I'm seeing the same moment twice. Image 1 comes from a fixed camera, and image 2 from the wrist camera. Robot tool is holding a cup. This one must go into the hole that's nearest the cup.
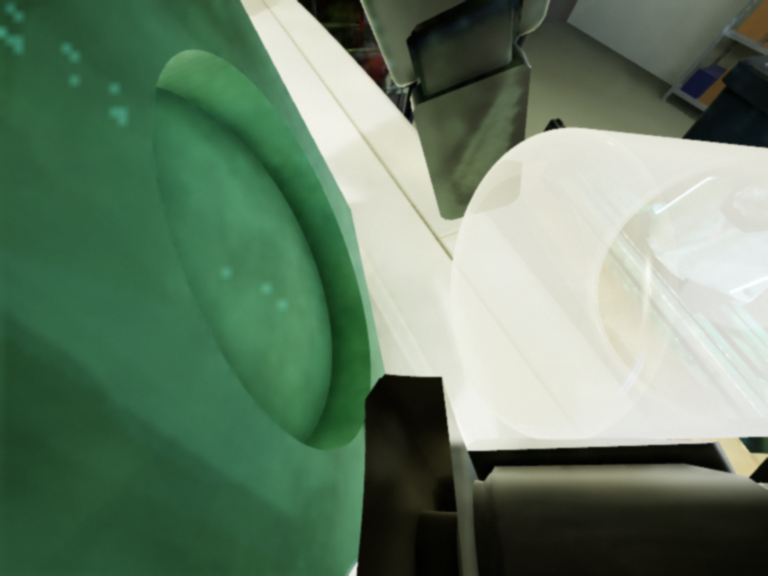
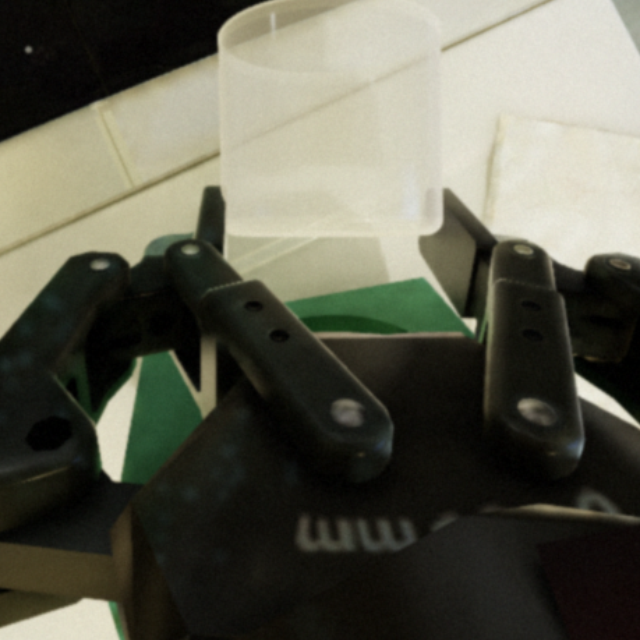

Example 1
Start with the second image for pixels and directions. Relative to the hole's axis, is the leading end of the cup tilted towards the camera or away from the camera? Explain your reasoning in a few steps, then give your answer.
If it were straight, the cup would be seen about 67° from end-on
It's seen about 91° from end-on
Its back end leans 91 - 67 = 24° away from the camera, so its leading end points towards the camera
=> towards
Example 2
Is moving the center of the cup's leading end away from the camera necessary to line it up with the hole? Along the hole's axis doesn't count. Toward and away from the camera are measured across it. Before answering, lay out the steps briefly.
The second image: leading end at [329, 235], hole at [321, 379]
The first image: leading end at [498, 284], hole at [315, 259]
Let g be the gap along the axis, d the offset away from the second image's camera, and s the offset to the right in the second image
s ≈ 7.4 mm
In the second image it looks 38.4 mm out along the axis: 0.8 g + 0.6 d - 0.02 s = 38.4
In the first image it looks 17.4 mm across the axis (down is positive): 0.69 d + 0.72 s = 17.4
Solving: g = 35.1 mm, d = 17.5 mm
=> no
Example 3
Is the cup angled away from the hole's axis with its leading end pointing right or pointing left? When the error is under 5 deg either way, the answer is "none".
left
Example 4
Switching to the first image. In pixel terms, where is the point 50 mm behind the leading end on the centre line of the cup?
[684, 291]
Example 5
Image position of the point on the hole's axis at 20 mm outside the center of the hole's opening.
[411, 228]
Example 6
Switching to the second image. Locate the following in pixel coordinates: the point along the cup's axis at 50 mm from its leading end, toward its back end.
[327, 65]
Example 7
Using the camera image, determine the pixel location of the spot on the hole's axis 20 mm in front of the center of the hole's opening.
[312, 316]
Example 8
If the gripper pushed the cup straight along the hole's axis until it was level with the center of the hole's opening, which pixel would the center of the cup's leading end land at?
[342, 341]
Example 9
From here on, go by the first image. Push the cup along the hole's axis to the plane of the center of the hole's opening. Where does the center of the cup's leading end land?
[350, 327]
